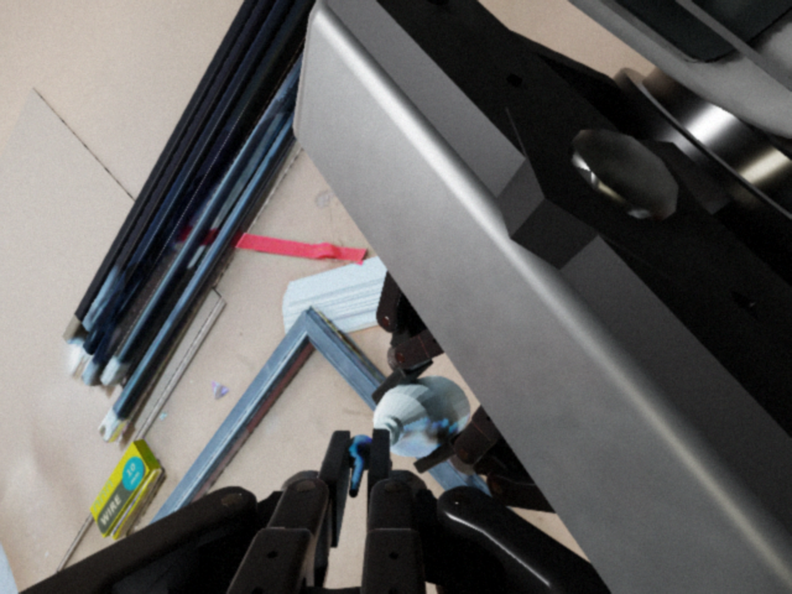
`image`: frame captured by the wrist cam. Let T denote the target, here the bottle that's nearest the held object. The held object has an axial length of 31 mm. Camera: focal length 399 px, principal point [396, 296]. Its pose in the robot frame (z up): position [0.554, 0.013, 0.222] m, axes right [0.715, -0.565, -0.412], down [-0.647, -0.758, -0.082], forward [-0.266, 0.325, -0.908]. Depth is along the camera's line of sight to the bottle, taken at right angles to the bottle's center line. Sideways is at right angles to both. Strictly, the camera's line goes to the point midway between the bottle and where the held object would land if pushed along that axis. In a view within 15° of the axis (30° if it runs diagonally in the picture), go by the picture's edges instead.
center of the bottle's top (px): [382, 434]
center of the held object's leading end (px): [361, 450]
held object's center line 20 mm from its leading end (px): [355, 474]
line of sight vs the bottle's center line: 29 degrees
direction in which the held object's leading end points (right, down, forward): [0.01, -0.03, 1.00]
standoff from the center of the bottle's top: 17.8 mm
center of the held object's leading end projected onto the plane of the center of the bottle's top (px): [381, 439]
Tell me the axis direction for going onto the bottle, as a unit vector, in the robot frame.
[0.00, 0.00, -1.00]
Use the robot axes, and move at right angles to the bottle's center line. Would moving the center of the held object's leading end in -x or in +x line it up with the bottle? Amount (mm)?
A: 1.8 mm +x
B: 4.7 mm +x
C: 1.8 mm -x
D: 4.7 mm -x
A
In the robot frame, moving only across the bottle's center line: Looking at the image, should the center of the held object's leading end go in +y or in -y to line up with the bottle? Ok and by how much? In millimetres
1.7 mm +y
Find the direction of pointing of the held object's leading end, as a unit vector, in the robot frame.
[-0.24, 0.34, -0.91]
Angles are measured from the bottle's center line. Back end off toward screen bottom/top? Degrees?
Toward screen bottom, 18°
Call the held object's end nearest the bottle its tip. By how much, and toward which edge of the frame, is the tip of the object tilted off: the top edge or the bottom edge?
18° toward the top edge
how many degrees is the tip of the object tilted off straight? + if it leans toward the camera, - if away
-18°
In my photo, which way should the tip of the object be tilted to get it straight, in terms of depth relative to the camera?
Toward the camera
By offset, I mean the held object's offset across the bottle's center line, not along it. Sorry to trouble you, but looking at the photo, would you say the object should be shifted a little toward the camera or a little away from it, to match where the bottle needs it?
toward
